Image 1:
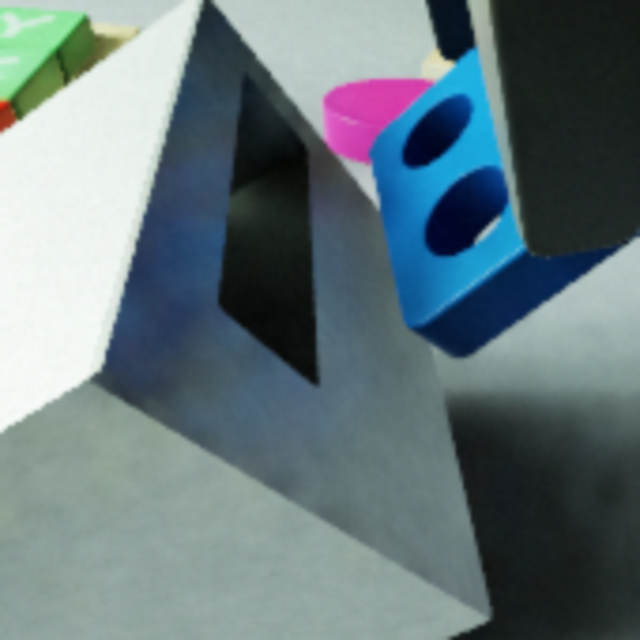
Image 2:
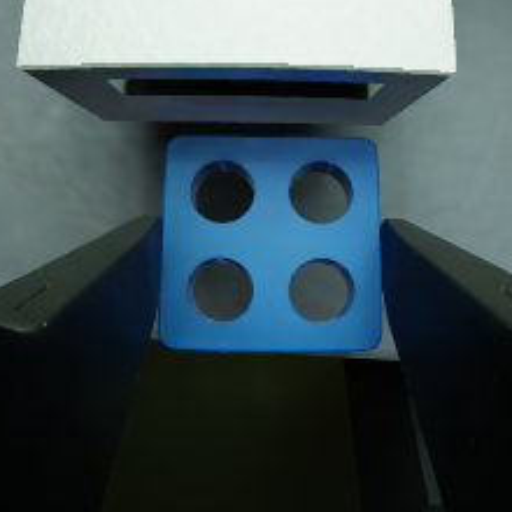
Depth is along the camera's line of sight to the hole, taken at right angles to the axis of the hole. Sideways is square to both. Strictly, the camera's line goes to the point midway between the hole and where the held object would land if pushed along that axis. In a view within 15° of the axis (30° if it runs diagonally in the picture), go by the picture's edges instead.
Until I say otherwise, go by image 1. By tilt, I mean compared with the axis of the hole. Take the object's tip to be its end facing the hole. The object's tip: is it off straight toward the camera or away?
Away, by 5°.

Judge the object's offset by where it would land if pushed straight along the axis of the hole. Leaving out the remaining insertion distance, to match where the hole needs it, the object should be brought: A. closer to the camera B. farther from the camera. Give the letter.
A

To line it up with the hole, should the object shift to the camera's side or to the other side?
the camera's side

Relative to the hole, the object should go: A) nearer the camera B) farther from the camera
A

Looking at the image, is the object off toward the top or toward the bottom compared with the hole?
It's off toward the bottom of the image.

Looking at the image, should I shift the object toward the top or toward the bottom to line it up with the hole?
Shift it toward the top of the image.

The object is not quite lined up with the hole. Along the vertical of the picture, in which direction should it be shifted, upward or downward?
Upward

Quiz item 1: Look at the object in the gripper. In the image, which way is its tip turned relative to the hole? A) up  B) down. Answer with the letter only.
B

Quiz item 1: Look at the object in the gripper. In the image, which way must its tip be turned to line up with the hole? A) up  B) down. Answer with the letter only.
A
